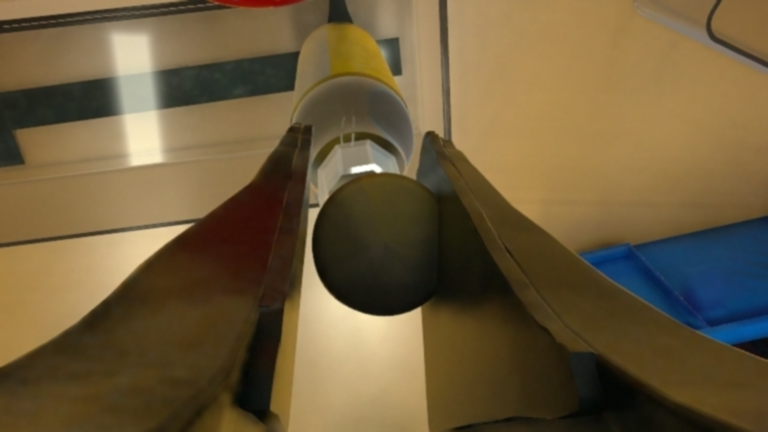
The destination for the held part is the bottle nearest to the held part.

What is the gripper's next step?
Tilt the held part's rear end 6 deg left and 36 deg away from the camera, pivoting on its leading end. Shift the held part 1 mm left and 5 mm towards the camera. Then guide it straight on.
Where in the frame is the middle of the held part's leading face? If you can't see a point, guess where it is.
(375,250)
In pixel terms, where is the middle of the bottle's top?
(363,205)
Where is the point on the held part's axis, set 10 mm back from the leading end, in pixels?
(380,246)
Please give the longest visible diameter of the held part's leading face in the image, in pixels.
125
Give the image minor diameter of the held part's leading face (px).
123
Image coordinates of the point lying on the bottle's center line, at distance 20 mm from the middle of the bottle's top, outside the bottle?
(370,250)
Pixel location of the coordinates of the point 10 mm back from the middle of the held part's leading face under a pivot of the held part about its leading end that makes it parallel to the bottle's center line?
(380,276)
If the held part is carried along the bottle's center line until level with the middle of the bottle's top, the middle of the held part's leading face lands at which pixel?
(370,223)
